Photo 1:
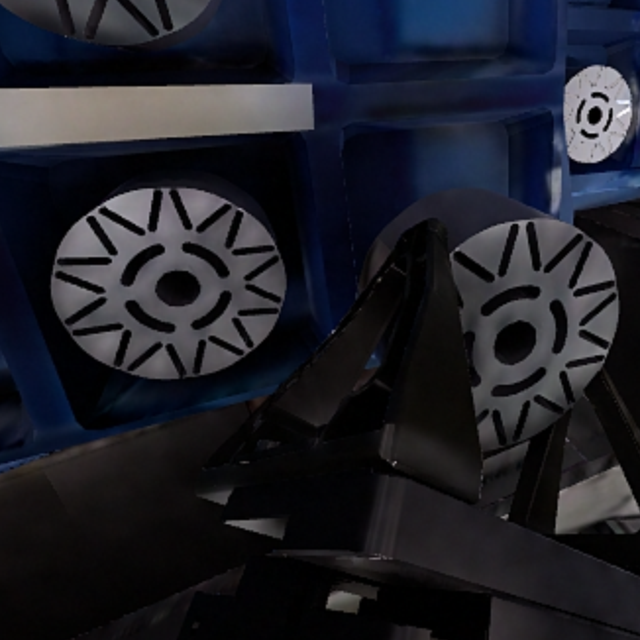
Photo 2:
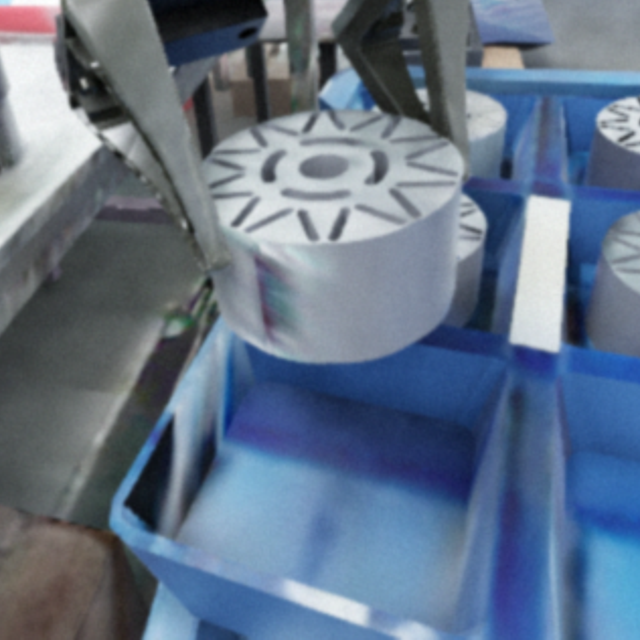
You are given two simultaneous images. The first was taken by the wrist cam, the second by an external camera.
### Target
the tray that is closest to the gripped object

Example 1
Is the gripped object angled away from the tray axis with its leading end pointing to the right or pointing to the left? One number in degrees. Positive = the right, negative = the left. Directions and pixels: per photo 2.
1
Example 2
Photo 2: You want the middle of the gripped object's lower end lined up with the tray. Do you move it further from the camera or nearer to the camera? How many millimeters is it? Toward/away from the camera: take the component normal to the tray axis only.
nearer, 22 mm
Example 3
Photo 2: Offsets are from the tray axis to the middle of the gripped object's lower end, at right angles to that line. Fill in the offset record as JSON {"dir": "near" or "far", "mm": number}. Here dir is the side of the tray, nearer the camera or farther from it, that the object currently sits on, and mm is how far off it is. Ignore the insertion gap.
{"dir": "far", "mm": 22}
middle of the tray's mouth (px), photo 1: (459, 235)
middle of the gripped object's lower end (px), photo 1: (458, 289)
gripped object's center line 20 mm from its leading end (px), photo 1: (483, 312)
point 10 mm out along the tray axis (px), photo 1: (468, 241)
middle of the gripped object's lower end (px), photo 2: (331, 278)
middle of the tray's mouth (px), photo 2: (326, 435)
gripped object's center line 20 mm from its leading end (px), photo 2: (327, 226)
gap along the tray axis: 49 mm
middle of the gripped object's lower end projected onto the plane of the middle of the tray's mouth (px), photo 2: (335, 383)
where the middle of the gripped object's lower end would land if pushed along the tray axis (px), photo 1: (413, 248)
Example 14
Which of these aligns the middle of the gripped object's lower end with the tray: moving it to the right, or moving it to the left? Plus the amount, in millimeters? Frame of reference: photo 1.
right, 22 mm
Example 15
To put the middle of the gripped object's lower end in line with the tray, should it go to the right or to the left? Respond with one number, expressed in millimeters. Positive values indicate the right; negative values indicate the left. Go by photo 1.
22
